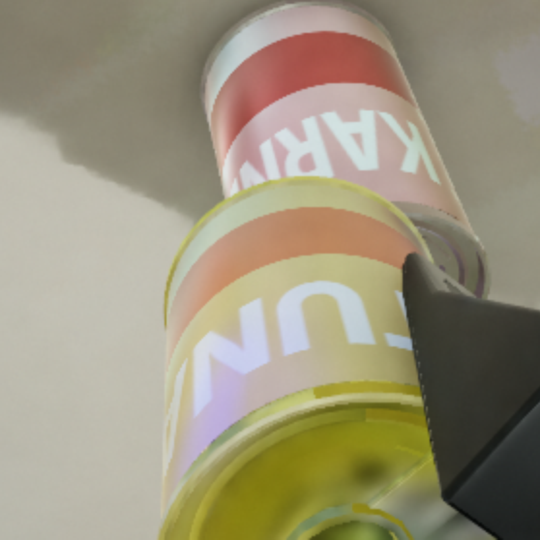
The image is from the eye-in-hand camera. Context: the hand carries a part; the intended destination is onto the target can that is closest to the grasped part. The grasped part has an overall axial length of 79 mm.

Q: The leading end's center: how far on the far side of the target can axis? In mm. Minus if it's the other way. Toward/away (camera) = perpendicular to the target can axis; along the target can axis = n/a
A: -20.8

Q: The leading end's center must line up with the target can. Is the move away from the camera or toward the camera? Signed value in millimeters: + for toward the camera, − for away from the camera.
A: -20.8

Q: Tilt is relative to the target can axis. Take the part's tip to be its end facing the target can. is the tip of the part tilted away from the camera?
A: yes

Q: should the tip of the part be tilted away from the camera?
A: no

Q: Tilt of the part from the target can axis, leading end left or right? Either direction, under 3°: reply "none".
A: none
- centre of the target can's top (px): (372, 305)
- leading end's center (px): (302, 303)
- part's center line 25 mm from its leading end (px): (314, 368)
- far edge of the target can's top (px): (391, 378)
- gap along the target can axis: 12.0 mm
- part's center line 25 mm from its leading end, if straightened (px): (328, 404)
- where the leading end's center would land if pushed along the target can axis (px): (290, 259)
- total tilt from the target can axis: 21°
